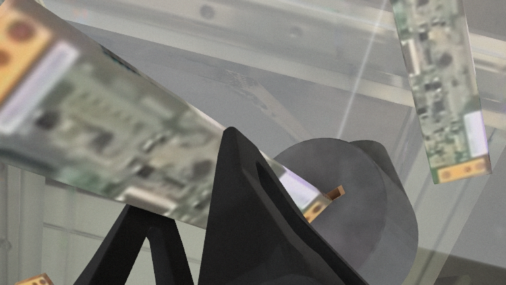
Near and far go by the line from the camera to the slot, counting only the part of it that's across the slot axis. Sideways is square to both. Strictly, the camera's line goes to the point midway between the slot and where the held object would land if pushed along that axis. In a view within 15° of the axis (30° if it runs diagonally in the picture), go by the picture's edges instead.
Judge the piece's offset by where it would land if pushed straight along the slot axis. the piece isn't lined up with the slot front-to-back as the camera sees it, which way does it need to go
back, away from the camera

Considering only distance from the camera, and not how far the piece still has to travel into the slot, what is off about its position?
It is too close to the camera

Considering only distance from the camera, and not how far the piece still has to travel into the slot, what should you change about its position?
Move it farther from the camera

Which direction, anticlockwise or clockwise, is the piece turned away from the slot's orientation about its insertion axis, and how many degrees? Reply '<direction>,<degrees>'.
anticlockwise,14.8

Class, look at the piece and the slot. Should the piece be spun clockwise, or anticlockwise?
clockwise

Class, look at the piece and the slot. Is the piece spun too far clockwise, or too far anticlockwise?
anticlockwise

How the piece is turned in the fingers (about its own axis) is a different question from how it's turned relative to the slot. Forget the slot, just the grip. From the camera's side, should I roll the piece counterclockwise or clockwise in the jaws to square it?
clockwise

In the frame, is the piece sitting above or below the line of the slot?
Below

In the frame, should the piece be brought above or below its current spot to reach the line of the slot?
Above

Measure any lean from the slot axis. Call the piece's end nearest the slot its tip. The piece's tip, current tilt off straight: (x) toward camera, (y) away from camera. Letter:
y

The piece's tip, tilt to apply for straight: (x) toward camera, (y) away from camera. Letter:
x

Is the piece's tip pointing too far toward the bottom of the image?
No

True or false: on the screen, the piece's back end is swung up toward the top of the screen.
False

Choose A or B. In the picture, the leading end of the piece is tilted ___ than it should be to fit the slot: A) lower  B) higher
B
